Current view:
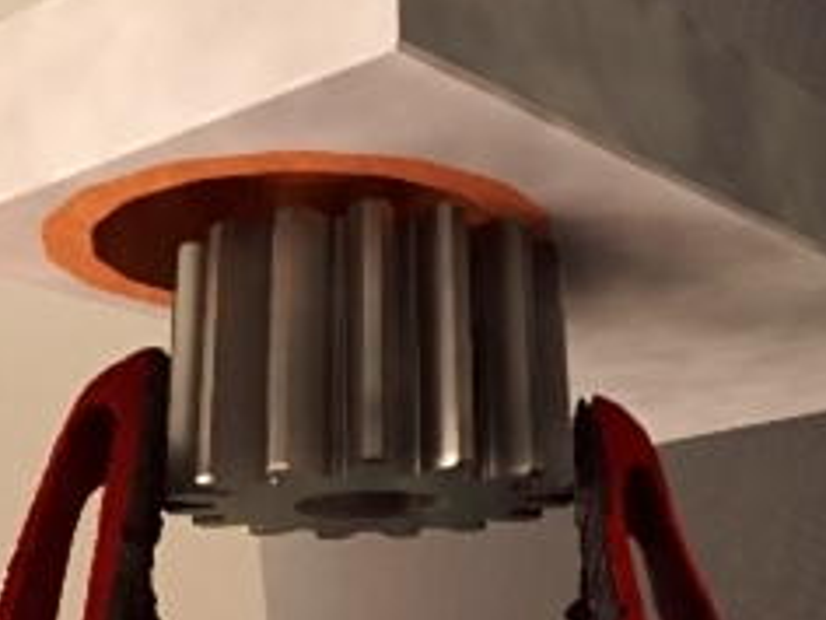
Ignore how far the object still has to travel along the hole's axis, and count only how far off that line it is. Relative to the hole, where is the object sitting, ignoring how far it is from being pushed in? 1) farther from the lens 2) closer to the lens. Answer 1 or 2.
1
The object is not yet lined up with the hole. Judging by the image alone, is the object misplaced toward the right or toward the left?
Toward the right
